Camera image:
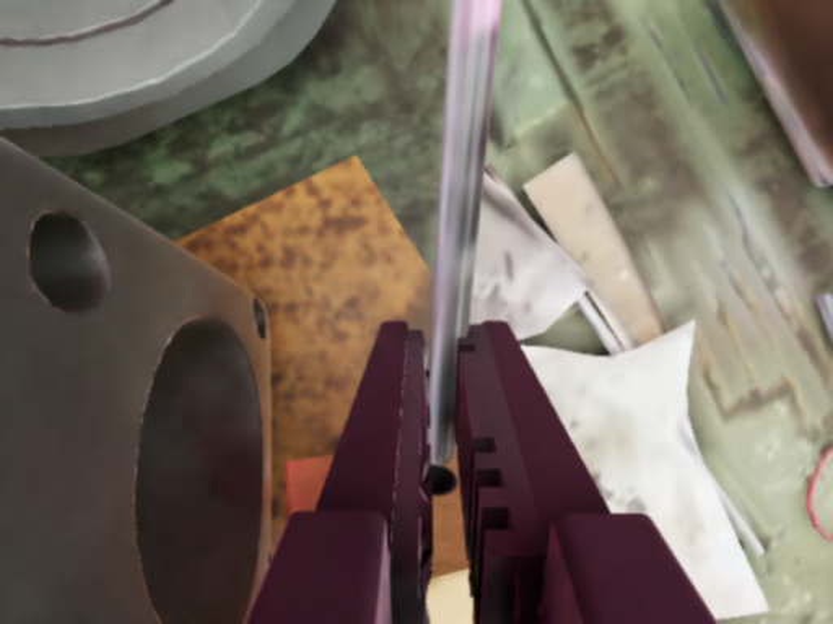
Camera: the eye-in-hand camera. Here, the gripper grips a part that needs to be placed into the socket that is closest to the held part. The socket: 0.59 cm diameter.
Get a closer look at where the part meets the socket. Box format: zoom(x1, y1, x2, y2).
zoom(250, 270, 530, 550)
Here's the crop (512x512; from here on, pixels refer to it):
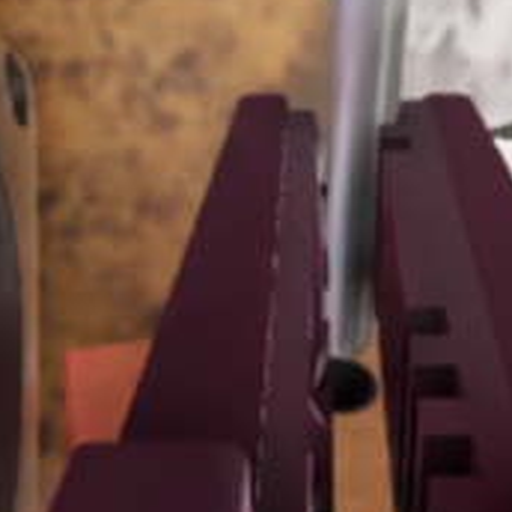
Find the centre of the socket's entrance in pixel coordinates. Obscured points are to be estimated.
(339, 384)
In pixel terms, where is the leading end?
(345, 339)
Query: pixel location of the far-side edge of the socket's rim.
(341, 361)
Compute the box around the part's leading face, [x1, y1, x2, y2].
[316, 319, 375, 361]
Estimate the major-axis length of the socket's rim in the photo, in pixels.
68 px
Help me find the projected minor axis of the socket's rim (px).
49 px
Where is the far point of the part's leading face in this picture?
(347, 319)
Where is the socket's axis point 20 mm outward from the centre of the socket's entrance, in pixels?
(354, 185)
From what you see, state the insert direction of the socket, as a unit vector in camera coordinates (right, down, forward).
[-0.04, 0.92, 0.38]
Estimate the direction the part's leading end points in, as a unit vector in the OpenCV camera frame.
[-0.04, 0.90, 0.43]
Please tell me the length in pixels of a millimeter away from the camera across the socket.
8.2
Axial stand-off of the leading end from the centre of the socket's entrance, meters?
0.005 m
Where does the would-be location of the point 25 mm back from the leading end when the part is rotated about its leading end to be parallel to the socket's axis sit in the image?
(366, 70)
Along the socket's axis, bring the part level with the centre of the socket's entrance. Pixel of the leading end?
(342, 381)
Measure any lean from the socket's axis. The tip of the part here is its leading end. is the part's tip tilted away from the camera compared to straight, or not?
yes
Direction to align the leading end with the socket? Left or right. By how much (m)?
0.000 m
